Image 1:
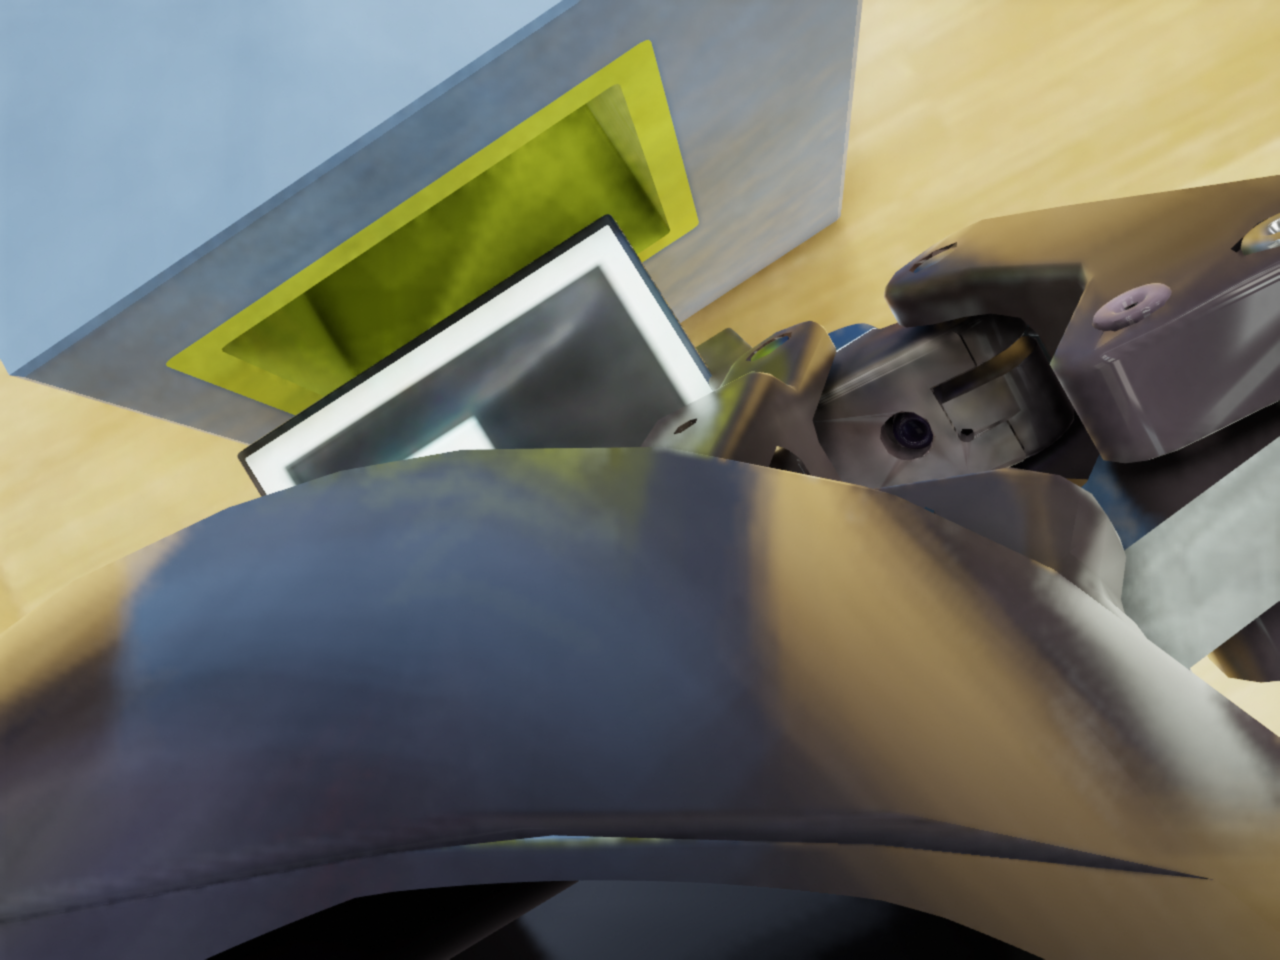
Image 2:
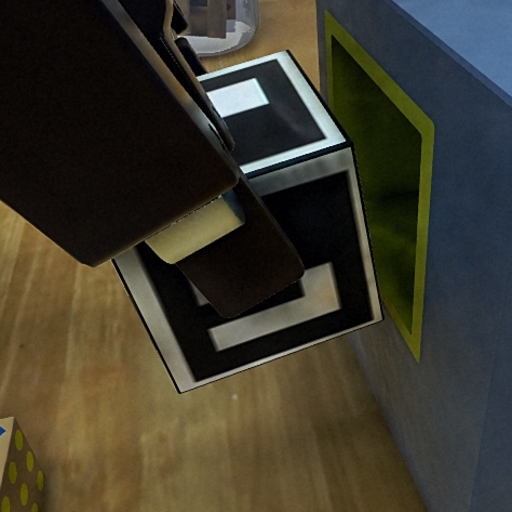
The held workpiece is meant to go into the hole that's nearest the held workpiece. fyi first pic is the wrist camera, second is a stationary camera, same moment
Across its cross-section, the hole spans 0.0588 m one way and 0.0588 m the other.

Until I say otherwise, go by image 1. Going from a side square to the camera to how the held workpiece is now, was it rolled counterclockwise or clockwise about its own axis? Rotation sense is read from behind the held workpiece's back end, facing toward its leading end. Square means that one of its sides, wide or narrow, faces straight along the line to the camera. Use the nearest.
counterclockwise
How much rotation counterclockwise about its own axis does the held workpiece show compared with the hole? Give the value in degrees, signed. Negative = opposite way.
1
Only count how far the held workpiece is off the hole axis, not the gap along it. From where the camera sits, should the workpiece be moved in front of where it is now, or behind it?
in front
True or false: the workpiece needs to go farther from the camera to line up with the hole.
False
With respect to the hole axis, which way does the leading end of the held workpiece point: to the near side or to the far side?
near side
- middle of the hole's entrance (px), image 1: (480, 281)
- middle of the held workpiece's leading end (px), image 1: (467, 352)
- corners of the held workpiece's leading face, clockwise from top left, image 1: (232, 454), (608, 209), (642, 277), (367, 454)
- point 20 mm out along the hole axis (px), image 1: (551, 394)
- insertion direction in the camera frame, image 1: [-0.53, -0.83, 0.16]
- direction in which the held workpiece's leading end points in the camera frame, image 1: [-0.53, -0.85, 0.02]
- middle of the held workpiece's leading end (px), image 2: (336, 180)
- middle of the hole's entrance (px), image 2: (369, 179)
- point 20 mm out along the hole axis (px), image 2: (296, 195)
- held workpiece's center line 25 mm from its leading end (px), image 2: (248, 209)
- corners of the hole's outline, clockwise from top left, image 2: (330, 33), (422, 135), (411, 336), (337, 207)
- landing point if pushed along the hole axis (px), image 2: (360, 175)
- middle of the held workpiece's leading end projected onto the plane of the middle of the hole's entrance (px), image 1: (444, 315)
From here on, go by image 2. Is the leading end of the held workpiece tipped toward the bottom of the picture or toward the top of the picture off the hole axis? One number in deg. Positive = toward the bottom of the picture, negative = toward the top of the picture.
-6
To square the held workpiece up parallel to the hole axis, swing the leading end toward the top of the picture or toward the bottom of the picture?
down
